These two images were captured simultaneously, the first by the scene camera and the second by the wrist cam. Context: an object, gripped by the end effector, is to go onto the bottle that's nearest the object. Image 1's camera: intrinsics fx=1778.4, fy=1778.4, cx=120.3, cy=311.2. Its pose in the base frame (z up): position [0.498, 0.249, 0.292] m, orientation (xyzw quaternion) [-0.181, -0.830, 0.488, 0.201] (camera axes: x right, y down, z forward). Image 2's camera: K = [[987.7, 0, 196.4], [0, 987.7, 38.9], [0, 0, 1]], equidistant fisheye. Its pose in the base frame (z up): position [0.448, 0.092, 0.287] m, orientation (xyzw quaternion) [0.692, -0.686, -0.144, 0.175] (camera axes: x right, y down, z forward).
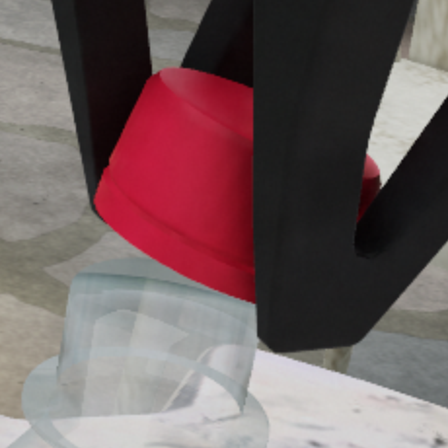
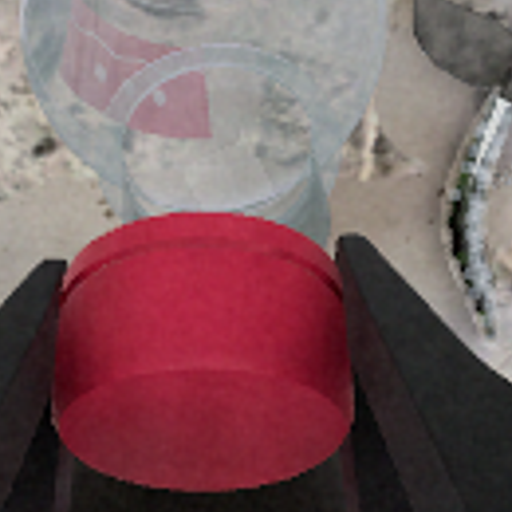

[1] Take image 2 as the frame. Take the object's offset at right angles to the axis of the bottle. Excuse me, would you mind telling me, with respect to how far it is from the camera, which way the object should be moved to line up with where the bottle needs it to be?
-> Nearer the camera
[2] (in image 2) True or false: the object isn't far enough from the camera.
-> False
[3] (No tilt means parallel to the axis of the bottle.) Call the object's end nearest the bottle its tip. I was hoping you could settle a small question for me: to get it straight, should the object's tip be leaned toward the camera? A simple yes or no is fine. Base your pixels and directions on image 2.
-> No
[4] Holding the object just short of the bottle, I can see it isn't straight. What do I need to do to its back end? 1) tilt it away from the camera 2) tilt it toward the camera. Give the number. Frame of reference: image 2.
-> 2
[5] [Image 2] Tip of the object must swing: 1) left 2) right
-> 1
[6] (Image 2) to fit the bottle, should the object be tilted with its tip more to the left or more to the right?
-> left
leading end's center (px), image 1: [210, 247]
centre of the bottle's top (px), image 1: [166, 301]
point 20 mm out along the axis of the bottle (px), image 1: [194, 157]
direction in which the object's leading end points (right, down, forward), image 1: [-0.40, 0.86, 0.32]
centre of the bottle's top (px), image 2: [227, 231]
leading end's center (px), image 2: [202, 297]
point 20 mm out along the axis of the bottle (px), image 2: [239, 347]
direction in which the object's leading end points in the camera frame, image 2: [0.01, -0.66, 0.75]
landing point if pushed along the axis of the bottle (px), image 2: [199, 249]
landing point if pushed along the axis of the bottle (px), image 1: [197, 310]
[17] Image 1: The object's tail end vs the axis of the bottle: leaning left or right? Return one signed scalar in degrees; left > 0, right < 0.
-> -14
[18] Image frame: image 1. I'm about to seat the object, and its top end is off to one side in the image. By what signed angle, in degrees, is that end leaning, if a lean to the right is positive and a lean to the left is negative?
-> 14°
